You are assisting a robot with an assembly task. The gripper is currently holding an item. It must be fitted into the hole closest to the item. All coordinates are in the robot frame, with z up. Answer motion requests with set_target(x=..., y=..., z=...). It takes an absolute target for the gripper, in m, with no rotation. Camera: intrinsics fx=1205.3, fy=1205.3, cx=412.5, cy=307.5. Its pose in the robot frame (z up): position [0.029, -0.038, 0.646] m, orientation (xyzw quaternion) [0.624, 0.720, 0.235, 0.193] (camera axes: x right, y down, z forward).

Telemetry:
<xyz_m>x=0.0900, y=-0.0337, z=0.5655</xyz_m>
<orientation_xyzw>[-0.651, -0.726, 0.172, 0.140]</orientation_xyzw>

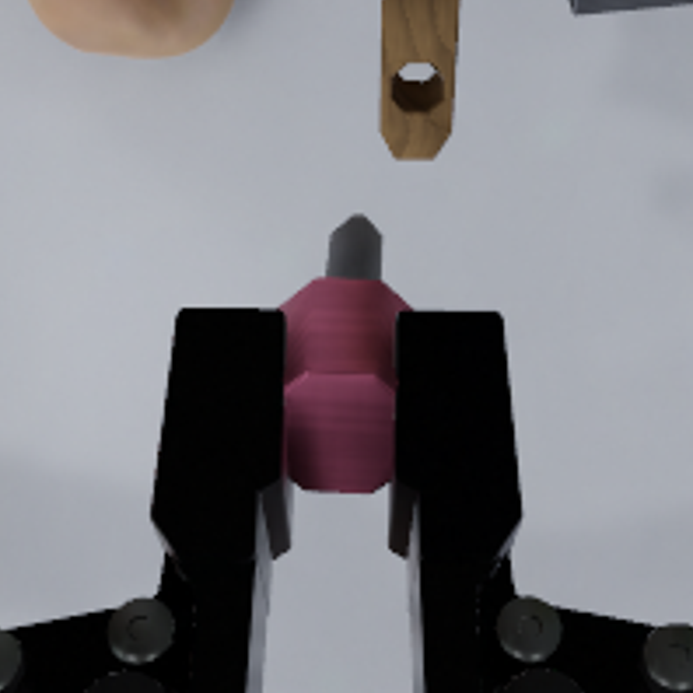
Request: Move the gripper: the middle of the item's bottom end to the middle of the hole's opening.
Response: set_target(x=0.0898, y=-0.0273, z=0.5333)
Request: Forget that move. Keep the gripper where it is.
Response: set_target(x=0.0900, y=-0.0337, z=0.5655)
